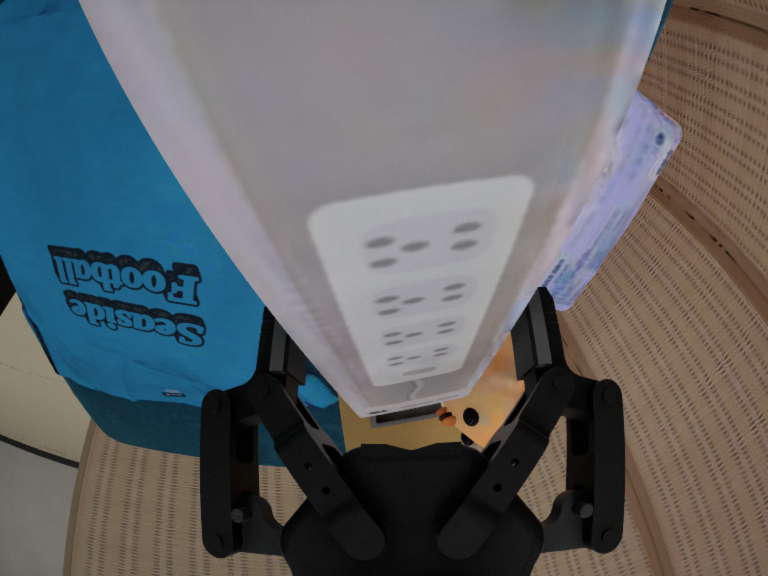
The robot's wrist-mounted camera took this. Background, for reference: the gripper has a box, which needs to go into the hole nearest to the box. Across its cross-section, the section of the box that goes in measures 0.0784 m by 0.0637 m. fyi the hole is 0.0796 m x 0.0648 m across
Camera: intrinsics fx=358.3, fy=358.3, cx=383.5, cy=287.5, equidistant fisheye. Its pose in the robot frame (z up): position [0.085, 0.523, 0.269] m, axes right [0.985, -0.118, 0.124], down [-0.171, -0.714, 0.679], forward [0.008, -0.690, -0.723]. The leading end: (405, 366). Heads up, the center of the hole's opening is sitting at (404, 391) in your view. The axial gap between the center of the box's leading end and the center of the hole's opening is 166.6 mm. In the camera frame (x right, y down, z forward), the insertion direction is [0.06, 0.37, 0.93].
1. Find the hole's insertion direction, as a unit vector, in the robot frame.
[0.00, -0.91, -0.41]

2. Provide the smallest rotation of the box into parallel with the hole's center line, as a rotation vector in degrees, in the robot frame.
[7, 0, 0]

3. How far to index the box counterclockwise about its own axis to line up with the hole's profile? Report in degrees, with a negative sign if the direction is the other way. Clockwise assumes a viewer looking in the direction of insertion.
-1

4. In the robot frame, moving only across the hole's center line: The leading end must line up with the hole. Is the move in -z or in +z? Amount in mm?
+z, 2.3 mm

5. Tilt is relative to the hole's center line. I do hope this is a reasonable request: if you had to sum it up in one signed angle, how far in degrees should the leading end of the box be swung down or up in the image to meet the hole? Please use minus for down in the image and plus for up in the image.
+7°

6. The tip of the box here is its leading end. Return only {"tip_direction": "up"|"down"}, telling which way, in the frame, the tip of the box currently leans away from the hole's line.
{"tip_direction": "down"}

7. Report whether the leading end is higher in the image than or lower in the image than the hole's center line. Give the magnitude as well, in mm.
Higher, 2.7 mm

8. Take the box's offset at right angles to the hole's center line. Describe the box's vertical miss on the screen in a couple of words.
Too far up

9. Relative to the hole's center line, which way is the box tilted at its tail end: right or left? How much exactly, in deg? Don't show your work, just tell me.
Left, 1°

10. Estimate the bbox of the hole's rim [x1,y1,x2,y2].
[367, 359, 442, 423]

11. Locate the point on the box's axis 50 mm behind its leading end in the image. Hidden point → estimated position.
(404, 343)

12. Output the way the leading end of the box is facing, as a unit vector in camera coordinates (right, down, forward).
[0.07, 0.49, 0.87]

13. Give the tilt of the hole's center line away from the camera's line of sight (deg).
5°

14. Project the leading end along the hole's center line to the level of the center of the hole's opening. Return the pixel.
(405, 389)

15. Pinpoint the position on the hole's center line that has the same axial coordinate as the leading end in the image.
(404, 370)
